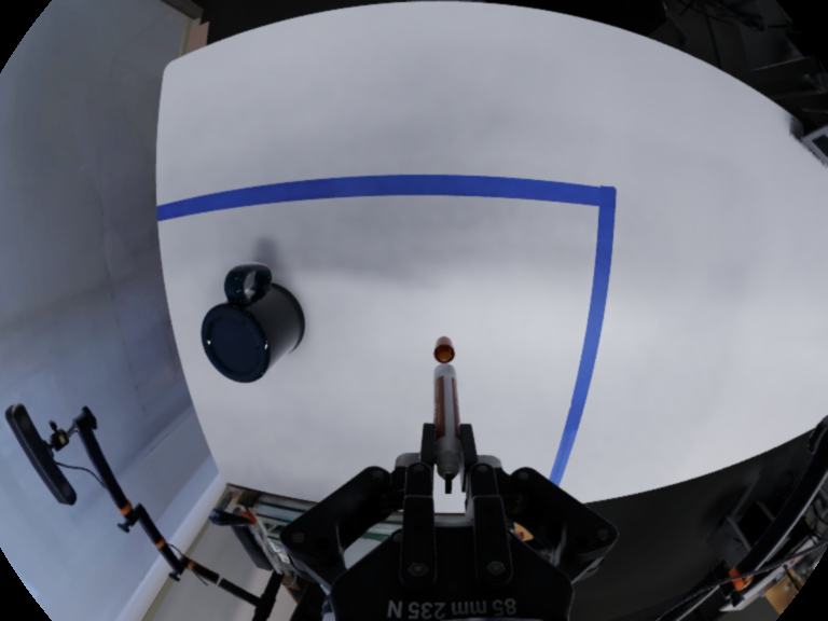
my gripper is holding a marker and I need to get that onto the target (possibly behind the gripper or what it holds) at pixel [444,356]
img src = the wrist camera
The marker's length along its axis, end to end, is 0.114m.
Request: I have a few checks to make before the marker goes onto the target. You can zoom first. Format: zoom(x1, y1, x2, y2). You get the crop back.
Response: zoom(370, 340, 480, 450)
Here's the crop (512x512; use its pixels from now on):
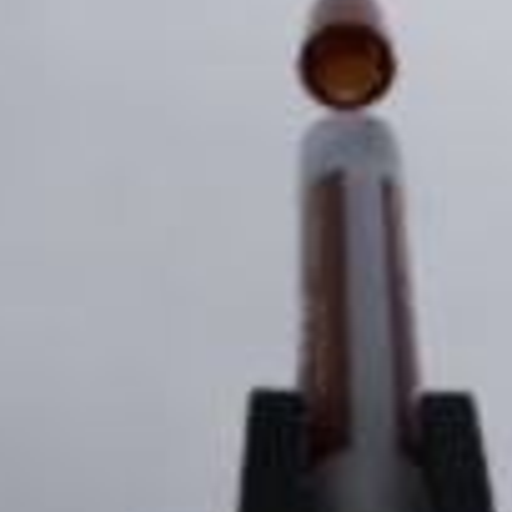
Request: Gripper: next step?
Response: Swing the marker's tail end 4.5 deg to the near side, pivoting on its leading end. Shift the marker 3.3 mm to the near side. Then push it straight on.
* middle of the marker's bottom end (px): (349, 154)
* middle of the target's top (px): (347, 79)
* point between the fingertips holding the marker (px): (358, 453)
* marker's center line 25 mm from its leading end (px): (353, 240)
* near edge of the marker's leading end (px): (348, 110)
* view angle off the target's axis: 24.8 deg
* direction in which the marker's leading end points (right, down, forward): [0.06, -0.36, 0.93]
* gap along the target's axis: 23.1 mm
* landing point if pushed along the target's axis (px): (347, 96)
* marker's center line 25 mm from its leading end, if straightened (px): (351, 230)
